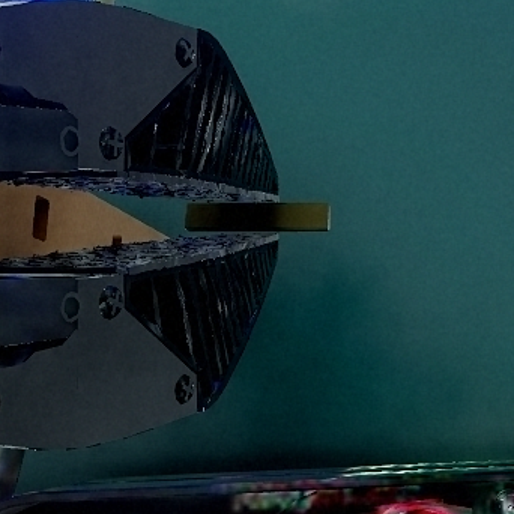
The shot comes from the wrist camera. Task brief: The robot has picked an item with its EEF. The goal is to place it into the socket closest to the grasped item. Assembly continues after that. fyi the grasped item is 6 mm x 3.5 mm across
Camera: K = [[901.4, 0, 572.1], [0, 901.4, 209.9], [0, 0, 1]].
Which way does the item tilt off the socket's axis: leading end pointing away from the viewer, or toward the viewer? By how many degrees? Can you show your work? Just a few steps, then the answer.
If it were straight, the item would be seen about 75° from end-on
It's seen about 75° from end-on
Its rear end leans 75 - 75 = 0°
=> 0°
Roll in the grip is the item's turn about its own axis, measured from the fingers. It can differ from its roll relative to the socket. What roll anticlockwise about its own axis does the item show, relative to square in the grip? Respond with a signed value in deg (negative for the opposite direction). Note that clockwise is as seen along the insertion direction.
-12
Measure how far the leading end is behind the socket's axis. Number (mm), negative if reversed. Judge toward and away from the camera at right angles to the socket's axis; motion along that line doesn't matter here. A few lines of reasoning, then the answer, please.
Leading end at (187,217), socket at (41,218)
Gap along the axis ≈ 28.3 mm
Pushed straight in, it lands at (48,216)
Its miss has a component of 7.0 px away from the viewer
Scale that way ≈ 2.11 px/mm
Offset = 7.0 / 2.11 = 3.3 mm
=> 3.3
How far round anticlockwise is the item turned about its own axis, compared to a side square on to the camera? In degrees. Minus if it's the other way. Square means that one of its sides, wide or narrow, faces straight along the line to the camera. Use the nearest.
-11
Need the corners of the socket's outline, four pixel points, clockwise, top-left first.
(36,193), (49,200), (45,242), (31,237)
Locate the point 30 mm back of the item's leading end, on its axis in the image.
(329,217)
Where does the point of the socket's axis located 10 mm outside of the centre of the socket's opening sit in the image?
(91,218)
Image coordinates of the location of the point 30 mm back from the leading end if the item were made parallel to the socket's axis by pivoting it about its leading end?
(329,217)
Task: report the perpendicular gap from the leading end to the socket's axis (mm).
3.3 mm
